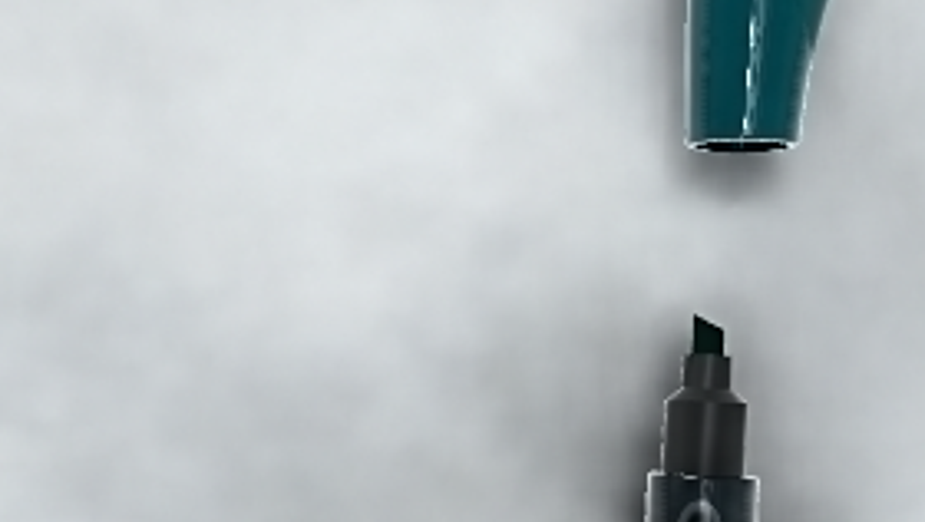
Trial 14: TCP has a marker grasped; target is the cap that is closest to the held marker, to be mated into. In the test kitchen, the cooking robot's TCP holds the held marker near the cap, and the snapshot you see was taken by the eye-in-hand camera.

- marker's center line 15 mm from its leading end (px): [699, 414]
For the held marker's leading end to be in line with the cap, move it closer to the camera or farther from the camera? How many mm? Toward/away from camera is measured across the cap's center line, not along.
Hard to tell from this view: probably between 8.0 mm closer and 8.0 mm farther. I'd look again from closer, or from another side.
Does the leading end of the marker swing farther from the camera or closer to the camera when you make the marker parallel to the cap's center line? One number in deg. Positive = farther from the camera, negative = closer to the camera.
-8
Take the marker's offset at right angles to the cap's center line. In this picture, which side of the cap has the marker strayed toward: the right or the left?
It has strayed toward the left.
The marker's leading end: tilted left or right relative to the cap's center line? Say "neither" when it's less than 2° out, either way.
neither
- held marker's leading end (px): [703, 315]
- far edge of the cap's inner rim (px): [741, 151]
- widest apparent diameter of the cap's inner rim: 95 px
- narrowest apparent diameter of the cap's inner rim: 11 px
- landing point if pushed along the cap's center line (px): [713, 145]
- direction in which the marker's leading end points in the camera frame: [0.04, -1.00, -0.02]
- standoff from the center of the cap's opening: 25.1 mm
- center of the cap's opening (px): [741, 146]
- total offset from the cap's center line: 4.4 mm
